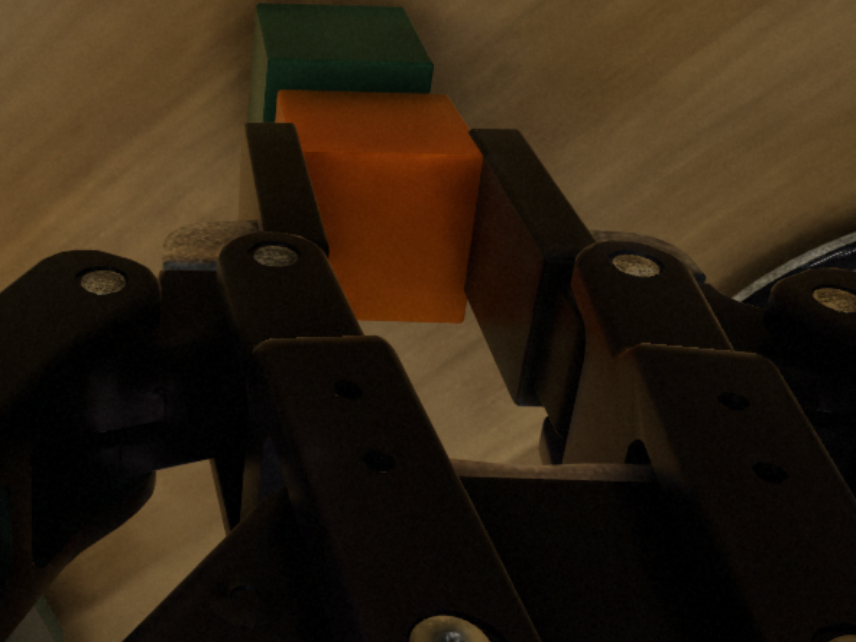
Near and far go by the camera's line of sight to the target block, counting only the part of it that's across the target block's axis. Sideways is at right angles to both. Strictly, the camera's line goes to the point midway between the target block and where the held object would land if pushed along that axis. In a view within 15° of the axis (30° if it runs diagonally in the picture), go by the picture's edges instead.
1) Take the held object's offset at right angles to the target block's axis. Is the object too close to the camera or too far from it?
Too far
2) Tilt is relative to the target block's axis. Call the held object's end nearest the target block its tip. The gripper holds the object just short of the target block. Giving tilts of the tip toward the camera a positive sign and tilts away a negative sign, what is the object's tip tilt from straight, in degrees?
-4.6°
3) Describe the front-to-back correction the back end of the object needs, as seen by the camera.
Leaning away from the camera
